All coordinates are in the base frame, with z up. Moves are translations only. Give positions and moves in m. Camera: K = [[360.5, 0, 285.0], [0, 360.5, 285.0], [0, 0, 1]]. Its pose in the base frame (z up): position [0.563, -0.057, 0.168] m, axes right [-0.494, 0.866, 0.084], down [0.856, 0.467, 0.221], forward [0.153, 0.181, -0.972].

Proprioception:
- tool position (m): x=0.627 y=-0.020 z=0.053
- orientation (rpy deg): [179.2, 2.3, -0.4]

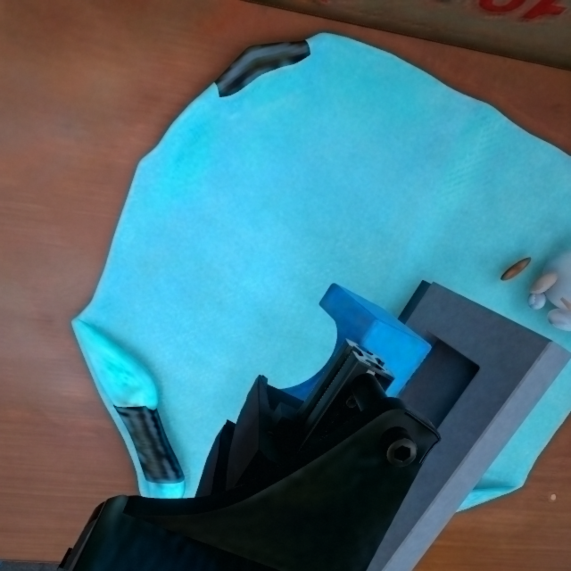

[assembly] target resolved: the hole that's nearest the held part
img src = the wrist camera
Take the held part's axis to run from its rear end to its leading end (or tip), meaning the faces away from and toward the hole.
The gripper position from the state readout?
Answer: x=0.627 y=-0.020 z=0.053
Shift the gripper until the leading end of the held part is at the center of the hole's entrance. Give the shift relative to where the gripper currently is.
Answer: x=0.001 y=0.027 z=-0.008
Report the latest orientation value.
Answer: [179.2, 2.3, -0.4]
